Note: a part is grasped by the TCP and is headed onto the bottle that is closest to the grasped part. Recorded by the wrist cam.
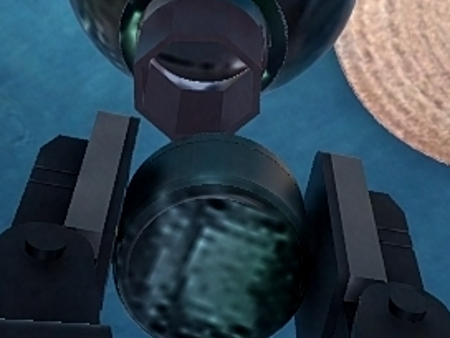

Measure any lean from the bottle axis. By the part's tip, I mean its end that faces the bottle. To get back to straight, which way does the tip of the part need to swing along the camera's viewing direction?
Toward the camera
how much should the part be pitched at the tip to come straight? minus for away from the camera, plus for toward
+13°
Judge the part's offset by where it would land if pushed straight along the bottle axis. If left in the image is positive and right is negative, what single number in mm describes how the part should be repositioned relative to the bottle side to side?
+5 mm
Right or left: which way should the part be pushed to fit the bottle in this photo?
It should be pushed to the left.
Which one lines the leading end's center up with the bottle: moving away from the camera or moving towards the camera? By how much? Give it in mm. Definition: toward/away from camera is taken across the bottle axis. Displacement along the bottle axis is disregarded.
towards, 6 mm
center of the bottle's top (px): (197, 89)
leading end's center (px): (213, 216)
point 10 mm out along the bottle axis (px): (193, 121)
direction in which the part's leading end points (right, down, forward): [-0.04, -0.28, 0.96]
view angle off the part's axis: 26°
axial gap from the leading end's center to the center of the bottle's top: 28 mm
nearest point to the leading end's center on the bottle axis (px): (185, 185)
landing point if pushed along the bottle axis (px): (222, 118)
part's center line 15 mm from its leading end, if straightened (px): (207, 281)
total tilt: 13°
